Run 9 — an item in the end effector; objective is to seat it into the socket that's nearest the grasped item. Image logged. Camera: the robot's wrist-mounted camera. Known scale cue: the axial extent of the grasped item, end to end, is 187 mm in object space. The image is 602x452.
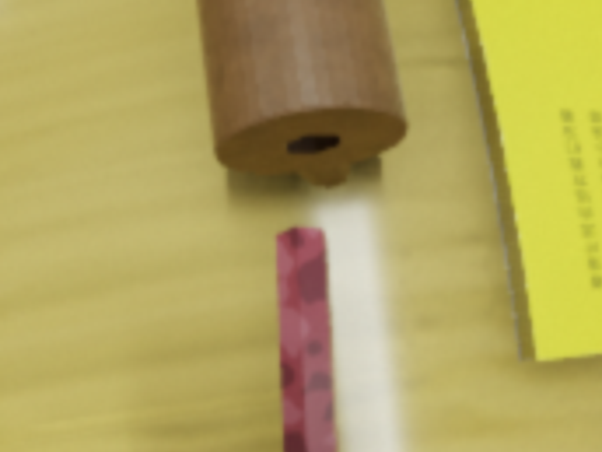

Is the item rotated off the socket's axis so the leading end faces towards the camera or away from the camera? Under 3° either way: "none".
away

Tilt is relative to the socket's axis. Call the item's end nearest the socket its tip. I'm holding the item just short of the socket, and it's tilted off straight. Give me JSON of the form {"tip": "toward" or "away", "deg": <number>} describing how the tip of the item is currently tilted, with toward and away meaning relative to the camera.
{"tip": "away", "deg": 13.7}

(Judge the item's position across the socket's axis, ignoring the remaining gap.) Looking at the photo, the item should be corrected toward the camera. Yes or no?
No

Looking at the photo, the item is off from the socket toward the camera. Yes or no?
Yes

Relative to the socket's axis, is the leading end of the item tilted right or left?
right

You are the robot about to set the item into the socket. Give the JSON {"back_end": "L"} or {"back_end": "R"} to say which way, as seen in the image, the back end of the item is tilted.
{"back_end": "L"}
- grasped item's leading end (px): (301,237)
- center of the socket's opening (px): (312,144)
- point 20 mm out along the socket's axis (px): (330,264)
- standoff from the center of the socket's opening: 1.83 cm
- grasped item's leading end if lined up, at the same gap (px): (328,254)
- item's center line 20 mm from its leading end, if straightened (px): (323,386)
